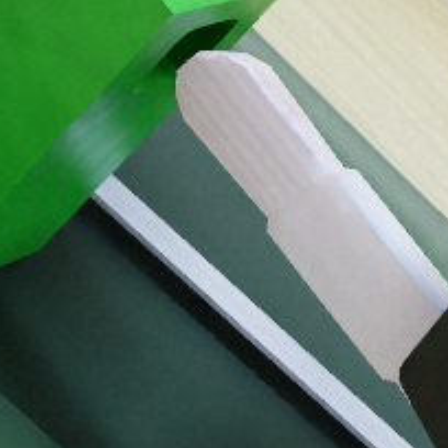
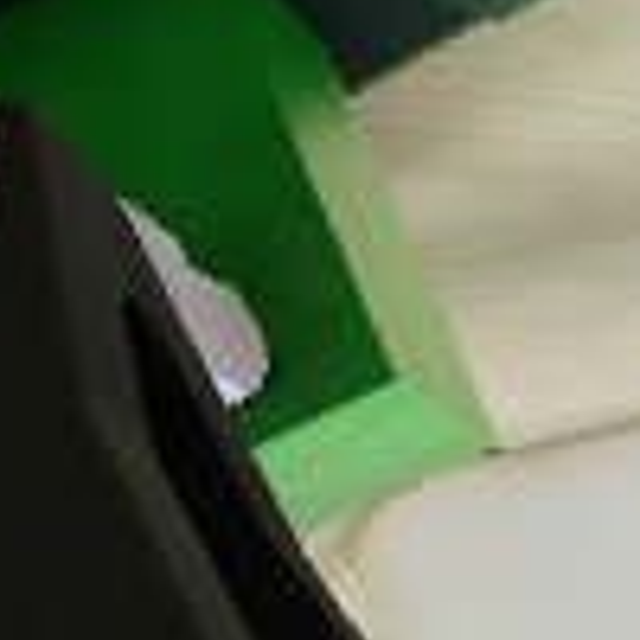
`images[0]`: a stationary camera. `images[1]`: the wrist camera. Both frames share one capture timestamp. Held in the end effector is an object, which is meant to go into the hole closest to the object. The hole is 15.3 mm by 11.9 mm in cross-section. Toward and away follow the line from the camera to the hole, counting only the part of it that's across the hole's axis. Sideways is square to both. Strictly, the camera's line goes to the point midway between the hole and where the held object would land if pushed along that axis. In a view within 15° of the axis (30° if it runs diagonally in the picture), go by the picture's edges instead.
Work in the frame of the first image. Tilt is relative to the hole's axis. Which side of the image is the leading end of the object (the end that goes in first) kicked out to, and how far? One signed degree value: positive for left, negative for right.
-3°

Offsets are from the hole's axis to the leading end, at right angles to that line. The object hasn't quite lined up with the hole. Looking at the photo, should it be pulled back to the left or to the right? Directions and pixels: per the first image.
It should be pulled back to the left.

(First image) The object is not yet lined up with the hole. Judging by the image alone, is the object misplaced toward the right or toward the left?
Toward the right

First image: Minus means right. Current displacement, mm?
-1 mm

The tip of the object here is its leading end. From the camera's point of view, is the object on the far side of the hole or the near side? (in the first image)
The near side

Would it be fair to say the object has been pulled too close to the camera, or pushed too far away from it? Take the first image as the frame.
pulled
